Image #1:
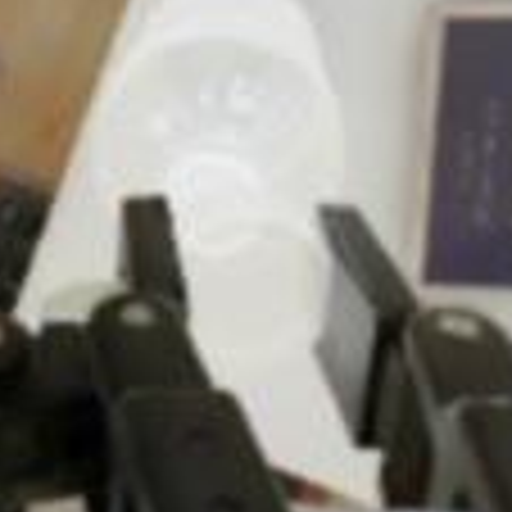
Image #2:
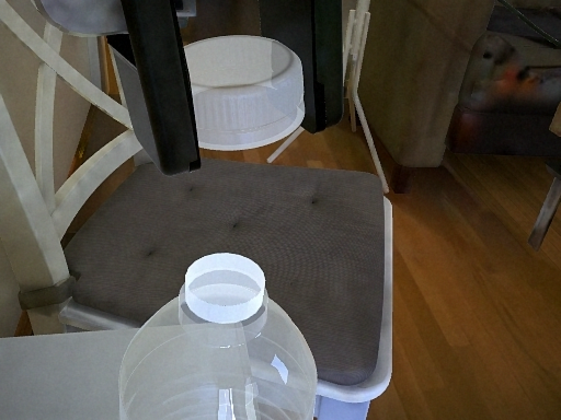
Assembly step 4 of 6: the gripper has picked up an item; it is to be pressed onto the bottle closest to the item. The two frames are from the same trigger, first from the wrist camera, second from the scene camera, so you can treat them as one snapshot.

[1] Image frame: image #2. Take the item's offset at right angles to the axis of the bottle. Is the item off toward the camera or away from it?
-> toward
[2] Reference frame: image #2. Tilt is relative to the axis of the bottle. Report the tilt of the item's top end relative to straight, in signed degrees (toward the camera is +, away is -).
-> +5°
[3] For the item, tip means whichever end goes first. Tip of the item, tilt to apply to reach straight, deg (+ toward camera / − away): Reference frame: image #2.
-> 5°
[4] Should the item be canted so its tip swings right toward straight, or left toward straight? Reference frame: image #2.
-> Left
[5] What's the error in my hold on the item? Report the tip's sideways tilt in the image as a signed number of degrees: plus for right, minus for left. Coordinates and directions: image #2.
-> 8°
